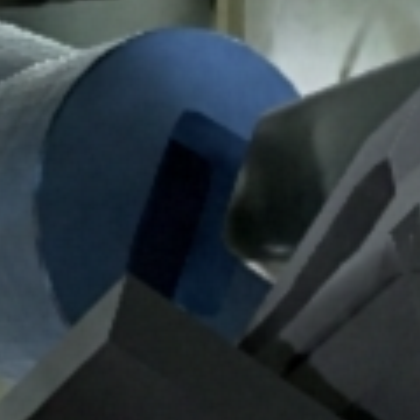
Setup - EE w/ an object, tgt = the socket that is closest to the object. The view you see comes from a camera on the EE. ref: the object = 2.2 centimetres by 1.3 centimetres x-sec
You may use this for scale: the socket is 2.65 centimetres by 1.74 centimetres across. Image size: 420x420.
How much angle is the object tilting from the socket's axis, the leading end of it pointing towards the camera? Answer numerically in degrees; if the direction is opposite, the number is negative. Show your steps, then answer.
If it were straight, the object would be seen about 37° from end-on
It's seen about 45° from end-on
Its back end leans 45 - 37 = 8° farther from the camera, so its leading end points closer to the camera
Answer: +8

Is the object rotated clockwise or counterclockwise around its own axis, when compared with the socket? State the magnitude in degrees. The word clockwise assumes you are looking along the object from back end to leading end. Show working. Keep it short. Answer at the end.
Across its leading end, its midline runs from (233, 173) to (300, 224)
Matched to the socket, that would run from (232, 178) to (301, 220)
So it's rolled about 6° clockwise
Answer: 6 degrees clockwise

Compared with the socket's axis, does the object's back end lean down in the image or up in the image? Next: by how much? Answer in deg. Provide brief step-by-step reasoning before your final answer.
Leading end at (267, 199)
10 mm back along its center line: (317, 182)
If it were straight, that would be at (312, 192)
The difference has a component of 9.7 px up in the image
At about 7.73 px/mm, that's 9.7 / 7.73 = 1.3 mm
Its back end leans asin(1.3 / 10) = 7° that way, so its leading end points down in the image
Answer: 7 degrees up

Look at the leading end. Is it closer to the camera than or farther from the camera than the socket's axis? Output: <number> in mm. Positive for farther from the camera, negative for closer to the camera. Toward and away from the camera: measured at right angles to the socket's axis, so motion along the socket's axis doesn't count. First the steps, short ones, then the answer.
Leading end at (267, 199), socket at (199, 212)
Gap along the axis ≈ 15.9 mm
Pushed straight in, it lands at (200, 209)
Its miss has a component of 1.1 px farther from the camera
Scale that way ≈ 5.77 px/mm
Offset = 1.1 / 5.77 = 0.2 mm
Answer: +0.2

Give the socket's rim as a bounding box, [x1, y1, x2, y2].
[120, 101, 272, 324]

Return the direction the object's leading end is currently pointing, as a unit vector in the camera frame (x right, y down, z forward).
[-0.67, 0.35, 0.65]

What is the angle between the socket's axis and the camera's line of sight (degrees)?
35

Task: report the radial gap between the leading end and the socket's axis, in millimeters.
0.3
